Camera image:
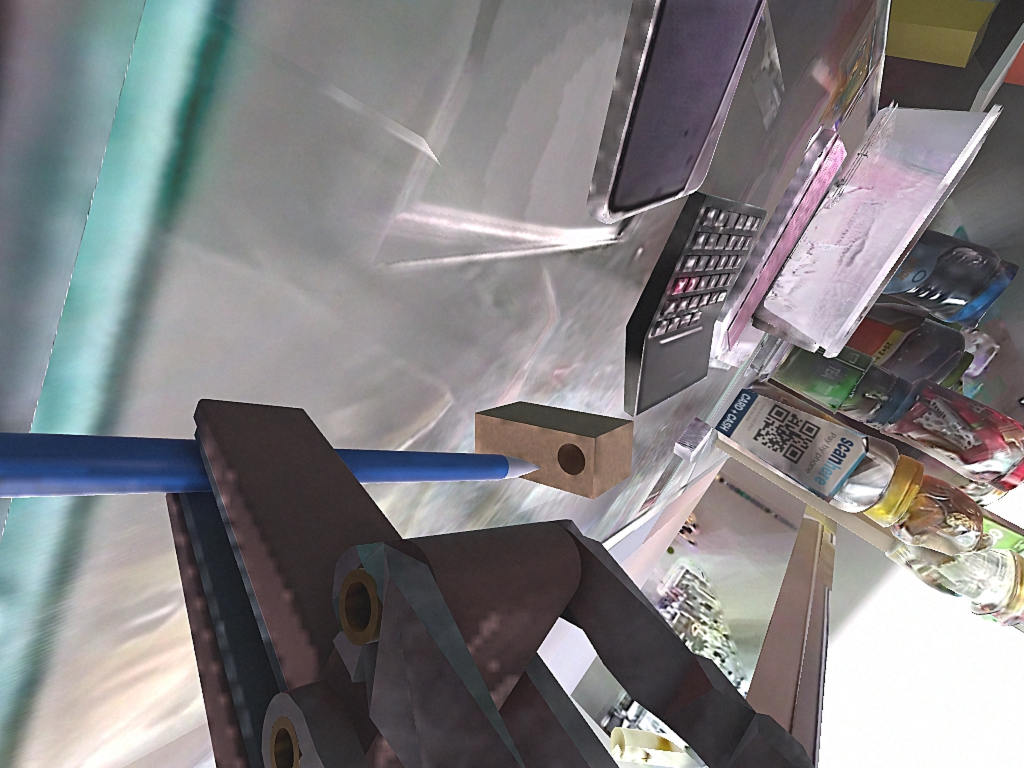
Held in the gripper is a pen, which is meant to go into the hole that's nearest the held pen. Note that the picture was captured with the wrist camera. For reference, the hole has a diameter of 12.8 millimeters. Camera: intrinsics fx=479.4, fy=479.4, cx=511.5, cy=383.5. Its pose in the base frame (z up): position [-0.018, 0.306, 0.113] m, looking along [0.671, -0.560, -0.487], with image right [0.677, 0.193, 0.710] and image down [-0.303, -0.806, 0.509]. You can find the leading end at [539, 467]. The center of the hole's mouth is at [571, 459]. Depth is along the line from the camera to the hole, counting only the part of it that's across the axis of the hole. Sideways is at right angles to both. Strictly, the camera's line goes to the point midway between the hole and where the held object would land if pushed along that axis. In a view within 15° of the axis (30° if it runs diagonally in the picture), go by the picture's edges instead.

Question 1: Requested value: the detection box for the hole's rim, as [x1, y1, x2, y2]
[557, 443, 585, 475]
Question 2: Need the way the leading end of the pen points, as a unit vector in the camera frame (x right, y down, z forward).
[0.65, 0.13, 0.75]
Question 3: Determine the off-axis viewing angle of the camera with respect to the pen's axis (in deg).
37
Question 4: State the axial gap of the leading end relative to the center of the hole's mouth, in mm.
20.6
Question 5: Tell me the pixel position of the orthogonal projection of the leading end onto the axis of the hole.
[541, 473]
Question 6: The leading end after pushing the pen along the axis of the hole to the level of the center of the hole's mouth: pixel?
[569, 453]
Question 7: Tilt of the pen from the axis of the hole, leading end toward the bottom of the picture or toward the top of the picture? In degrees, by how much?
14 degrees down
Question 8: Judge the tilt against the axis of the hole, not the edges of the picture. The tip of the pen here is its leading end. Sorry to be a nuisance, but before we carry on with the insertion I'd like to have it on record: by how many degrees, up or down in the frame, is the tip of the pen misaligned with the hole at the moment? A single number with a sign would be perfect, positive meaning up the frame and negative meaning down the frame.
-14°
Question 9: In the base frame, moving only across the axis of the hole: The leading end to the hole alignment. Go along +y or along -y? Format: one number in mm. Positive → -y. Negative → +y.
+1.7
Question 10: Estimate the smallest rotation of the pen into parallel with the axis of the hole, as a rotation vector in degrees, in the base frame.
[2, 9, 12]
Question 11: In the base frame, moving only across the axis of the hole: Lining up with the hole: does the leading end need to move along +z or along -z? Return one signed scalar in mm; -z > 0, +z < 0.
-1.4
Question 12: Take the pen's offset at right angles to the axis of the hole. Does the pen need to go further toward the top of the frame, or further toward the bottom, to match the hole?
Further toward the bottom
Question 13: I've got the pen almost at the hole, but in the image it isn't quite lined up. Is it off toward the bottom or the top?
top
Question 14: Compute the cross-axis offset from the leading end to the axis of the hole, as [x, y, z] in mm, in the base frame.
[-0.4, -1.7, 1.4]
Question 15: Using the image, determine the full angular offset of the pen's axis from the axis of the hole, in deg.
15
